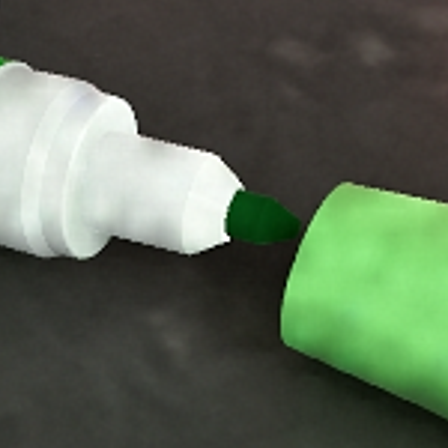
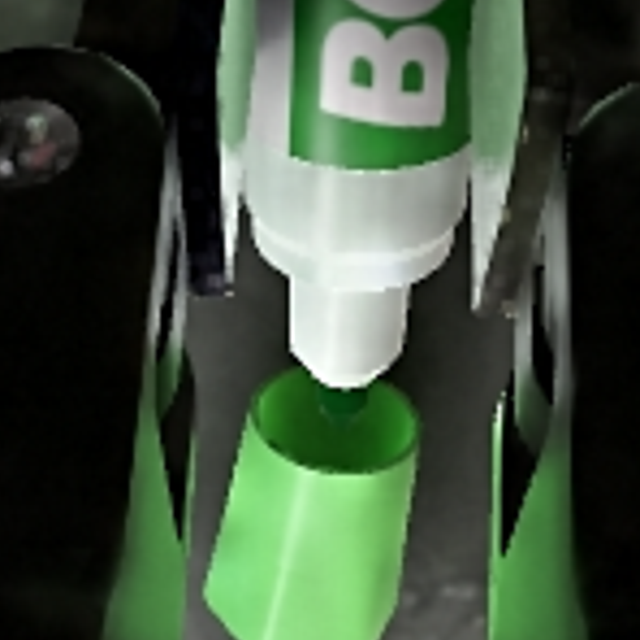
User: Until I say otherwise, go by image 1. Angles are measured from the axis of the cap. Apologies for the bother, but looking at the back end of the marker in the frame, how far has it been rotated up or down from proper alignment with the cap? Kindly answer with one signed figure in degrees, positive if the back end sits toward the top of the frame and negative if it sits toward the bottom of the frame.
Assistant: -4°
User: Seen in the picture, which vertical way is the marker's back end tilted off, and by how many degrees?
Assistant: Down, 4°
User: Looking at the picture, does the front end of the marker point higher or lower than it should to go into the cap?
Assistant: higher
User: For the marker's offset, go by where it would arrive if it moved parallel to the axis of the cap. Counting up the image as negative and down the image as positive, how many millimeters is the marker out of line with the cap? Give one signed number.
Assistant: -2 mm
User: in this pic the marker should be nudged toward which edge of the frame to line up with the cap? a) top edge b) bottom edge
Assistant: b
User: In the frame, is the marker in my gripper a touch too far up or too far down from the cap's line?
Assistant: up
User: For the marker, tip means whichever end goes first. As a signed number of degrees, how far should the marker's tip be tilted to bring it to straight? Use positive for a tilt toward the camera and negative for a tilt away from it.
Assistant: +4°
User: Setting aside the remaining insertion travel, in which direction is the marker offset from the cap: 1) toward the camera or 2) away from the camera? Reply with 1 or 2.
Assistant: 1
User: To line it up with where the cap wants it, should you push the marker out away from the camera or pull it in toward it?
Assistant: Push out
